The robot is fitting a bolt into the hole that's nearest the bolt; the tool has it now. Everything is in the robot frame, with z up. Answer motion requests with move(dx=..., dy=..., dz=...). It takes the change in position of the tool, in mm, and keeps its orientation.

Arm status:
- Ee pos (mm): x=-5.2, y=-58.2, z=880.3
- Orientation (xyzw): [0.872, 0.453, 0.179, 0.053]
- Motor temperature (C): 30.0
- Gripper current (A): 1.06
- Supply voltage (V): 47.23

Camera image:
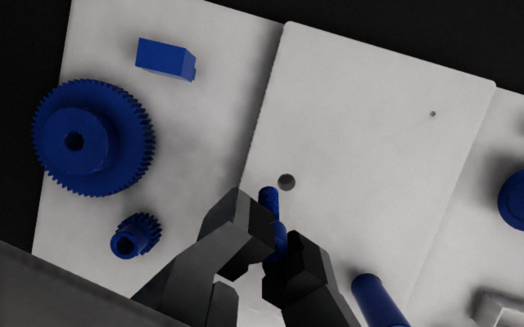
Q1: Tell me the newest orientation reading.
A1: [0.872, 0.453, 0.179, 0.053]
